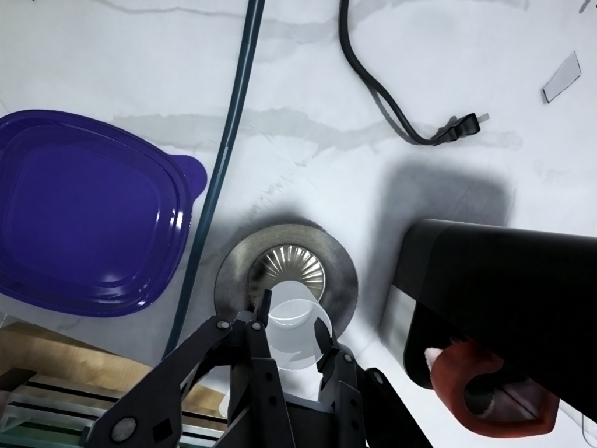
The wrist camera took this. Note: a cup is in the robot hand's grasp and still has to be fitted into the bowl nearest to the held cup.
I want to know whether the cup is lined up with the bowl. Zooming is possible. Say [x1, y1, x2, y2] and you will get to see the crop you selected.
[150, 180, 400, 430]
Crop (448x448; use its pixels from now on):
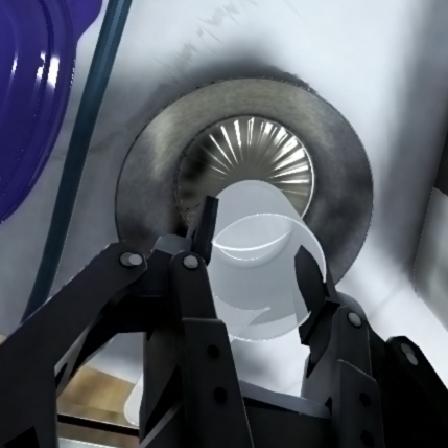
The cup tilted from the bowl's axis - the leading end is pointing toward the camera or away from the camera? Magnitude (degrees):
4° away
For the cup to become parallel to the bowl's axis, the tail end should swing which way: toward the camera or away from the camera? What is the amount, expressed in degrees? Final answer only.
4° away
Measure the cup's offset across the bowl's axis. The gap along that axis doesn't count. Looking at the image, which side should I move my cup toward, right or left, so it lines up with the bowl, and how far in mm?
Right, 1.6 mm
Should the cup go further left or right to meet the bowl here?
right
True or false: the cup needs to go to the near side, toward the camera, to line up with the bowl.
True
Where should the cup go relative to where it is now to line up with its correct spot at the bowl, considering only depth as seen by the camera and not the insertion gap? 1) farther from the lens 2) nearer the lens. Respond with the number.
2
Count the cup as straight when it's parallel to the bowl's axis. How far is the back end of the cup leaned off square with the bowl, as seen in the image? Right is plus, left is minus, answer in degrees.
2°
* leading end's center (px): (249, 222)
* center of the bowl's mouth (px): (250, 205)
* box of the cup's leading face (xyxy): [206, 179, 291, 264]
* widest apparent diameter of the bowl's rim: 258 px
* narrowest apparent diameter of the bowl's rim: 240 px
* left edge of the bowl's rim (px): (119, 231)
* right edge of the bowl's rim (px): (371, 181)
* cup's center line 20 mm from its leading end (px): (254, 241)
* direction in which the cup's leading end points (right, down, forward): [-0.15, -0.03, 0.99]
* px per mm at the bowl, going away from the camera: 1.9
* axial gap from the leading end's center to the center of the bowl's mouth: 4.5 mm
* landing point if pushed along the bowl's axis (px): (248, 217)
